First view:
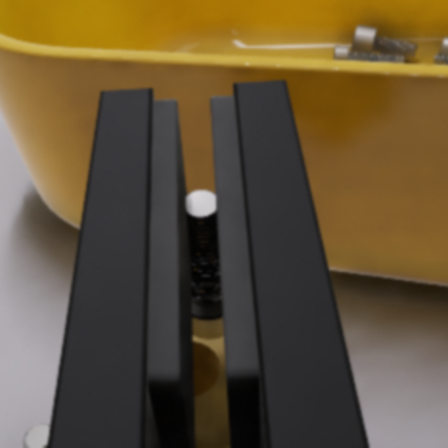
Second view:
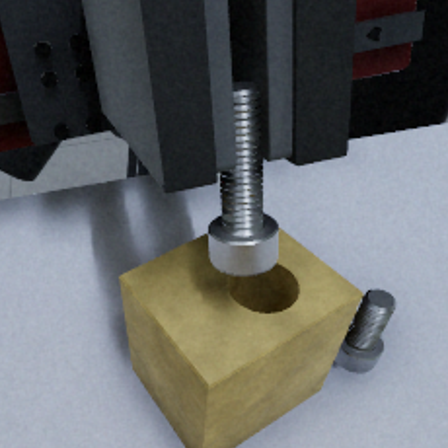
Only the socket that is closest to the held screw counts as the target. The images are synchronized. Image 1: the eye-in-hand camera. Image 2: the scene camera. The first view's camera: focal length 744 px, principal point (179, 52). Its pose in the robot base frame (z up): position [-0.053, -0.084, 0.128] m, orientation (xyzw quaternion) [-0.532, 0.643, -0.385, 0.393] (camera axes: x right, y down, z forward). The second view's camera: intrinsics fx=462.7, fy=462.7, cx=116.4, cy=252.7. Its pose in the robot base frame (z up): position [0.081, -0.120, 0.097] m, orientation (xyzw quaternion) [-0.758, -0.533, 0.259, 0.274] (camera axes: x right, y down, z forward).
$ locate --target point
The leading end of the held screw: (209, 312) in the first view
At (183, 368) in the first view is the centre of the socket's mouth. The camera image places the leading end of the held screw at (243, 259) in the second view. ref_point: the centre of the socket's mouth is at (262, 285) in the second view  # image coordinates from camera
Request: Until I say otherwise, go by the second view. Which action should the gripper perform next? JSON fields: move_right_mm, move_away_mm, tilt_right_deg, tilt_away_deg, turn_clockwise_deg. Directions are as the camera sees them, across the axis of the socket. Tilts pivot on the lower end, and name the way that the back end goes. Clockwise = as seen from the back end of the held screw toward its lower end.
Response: {"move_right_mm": 3.6, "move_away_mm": 3.9, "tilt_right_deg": 8, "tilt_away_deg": -12, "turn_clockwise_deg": 0}
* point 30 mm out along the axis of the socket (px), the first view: (164, 215)
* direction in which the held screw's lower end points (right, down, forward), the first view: [0.07, 0.79, 0.61]
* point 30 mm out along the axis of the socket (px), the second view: (292, 132)
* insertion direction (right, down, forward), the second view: [0.10, 0.69, 0.72]
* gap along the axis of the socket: 10 mm
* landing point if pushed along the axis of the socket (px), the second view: (237, 298)
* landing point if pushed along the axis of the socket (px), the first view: (214, 358)
